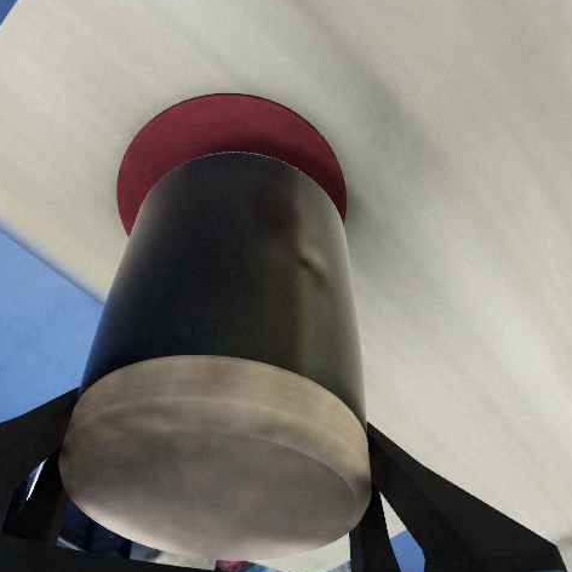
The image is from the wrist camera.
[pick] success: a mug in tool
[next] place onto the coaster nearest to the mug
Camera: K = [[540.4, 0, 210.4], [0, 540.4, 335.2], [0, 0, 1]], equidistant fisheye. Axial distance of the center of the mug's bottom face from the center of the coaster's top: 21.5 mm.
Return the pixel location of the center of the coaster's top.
[231, 205]
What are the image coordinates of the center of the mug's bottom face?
[239, 247]
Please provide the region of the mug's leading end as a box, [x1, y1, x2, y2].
[135, 150, 345, 323]
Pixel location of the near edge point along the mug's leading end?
[252, 151]
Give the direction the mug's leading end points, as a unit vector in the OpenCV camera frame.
[0.10, -0.72, 0.69]
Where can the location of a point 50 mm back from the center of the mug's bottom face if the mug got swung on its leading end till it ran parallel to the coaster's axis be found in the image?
[230, 335]
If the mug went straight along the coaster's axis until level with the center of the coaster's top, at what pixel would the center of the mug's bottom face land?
[242, 219]
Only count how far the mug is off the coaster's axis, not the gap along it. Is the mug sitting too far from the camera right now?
Yes
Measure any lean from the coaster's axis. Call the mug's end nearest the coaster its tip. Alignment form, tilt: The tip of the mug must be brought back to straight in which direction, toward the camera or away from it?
The tip must be brought back 5° away from the camera.
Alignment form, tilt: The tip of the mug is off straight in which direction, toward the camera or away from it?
The tip is off straight by 5° toward the camera.
